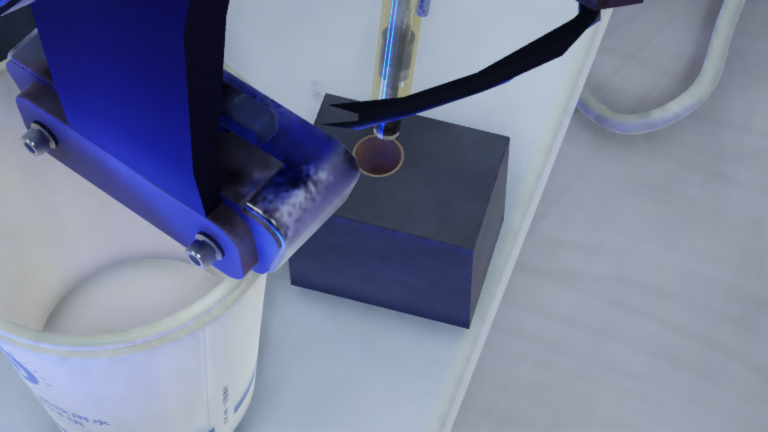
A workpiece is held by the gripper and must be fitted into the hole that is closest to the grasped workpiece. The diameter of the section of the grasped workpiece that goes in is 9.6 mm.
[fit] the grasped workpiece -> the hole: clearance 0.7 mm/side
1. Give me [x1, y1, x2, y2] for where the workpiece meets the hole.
[290, 0, 500, 210]
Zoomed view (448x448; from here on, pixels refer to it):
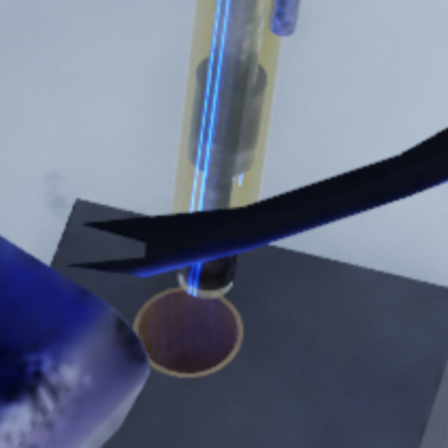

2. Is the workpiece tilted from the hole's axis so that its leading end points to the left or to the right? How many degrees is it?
6° left

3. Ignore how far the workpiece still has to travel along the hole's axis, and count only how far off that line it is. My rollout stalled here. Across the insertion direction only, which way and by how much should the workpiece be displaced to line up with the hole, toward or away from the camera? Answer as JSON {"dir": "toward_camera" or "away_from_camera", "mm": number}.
{"dir": "toward_camera", "mm": 5.6}

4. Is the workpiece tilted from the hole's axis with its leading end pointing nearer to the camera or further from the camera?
nearer

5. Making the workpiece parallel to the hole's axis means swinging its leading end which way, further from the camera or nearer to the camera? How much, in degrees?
10° further
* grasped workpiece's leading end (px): (205,279)
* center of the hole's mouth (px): (188,331)
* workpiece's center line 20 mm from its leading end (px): (222,148)
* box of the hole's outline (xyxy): [137, 290, 238, 373]
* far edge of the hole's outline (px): (187,290)
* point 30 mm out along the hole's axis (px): (183,171)
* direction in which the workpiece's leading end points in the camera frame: [-0.09, 0.67, 0.73]
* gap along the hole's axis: 2.0 mm
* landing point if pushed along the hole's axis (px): (205,289)
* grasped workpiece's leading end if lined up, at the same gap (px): (187,321)
